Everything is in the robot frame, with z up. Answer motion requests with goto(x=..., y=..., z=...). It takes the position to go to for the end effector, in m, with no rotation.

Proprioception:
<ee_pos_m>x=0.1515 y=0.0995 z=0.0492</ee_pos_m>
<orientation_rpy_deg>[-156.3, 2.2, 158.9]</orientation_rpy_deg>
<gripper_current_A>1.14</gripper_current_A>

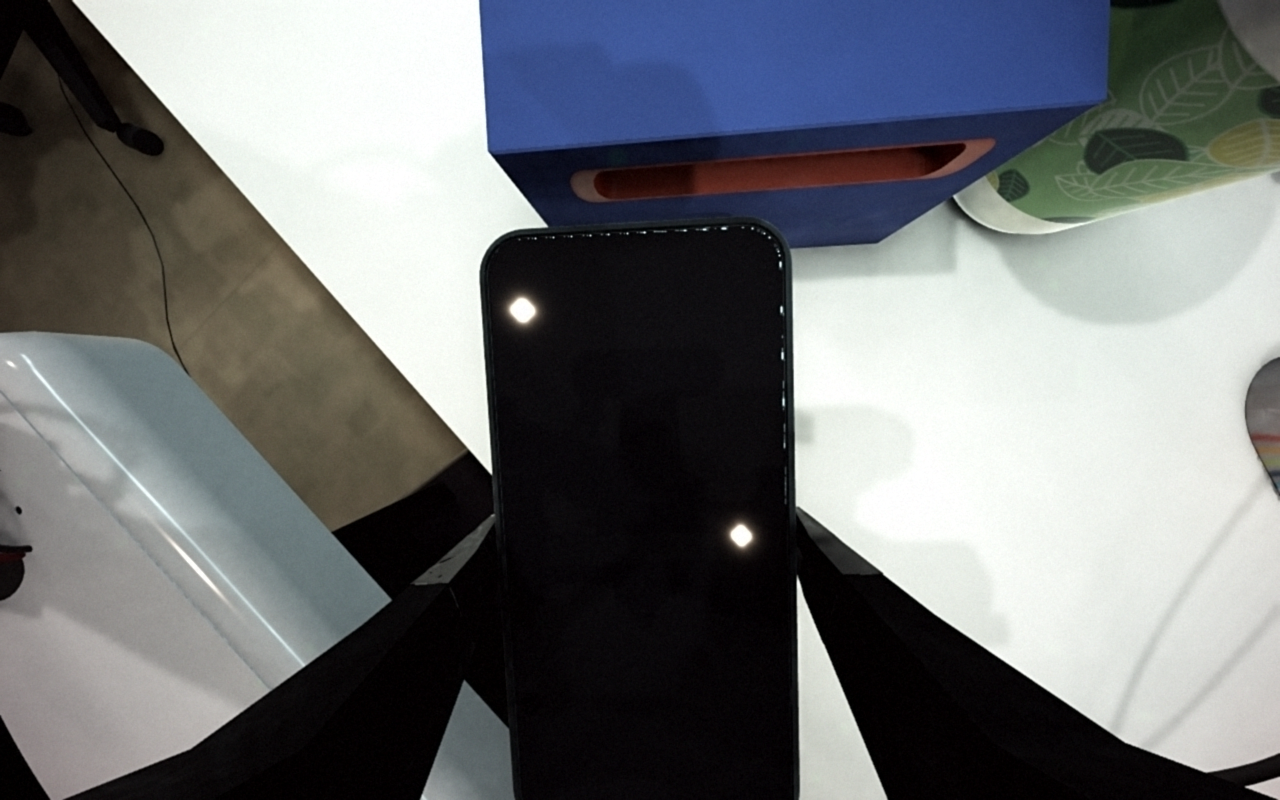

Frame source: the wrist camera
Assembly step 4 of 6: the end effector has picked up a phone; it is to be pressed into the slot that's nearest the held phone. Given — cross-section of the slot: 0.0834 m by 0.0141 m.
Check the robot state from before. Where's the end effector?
x=0.1515 y=0.0995 z=0.0492
